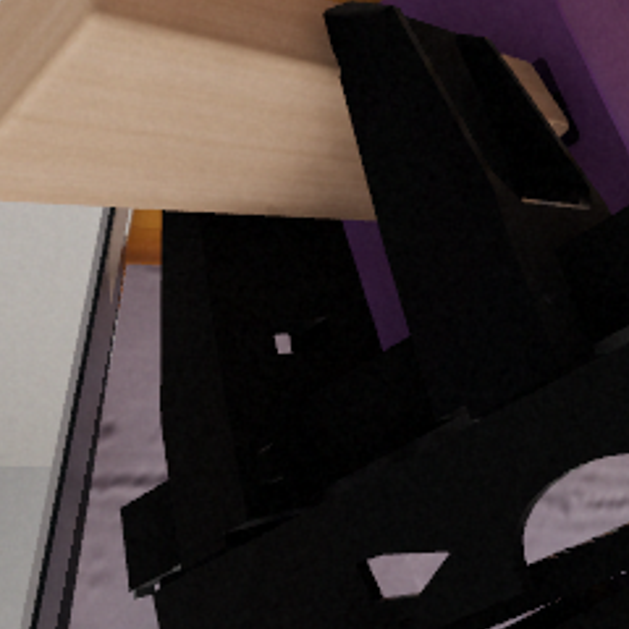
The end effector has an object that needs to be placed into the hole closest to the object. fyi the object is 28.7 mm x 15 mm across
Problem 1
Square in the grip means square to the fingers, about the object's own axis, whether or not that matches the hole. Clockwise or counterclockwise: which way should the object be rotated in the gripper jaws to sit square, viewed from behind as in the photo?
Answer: Clockwise

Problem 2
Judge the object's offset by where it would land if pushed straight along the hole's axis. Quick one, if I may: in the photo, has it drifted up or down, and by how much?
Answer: Down, 0.9 mm

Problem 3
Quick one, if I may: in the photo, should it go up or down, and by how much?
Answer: Up, 0.9 mm

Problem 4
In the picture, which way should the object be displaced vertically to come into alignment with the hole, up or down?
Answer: Up

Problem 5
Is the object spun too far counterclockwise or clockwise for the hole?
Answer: Counterclockwise

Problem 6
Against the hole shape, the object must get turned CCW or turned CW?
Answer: CW
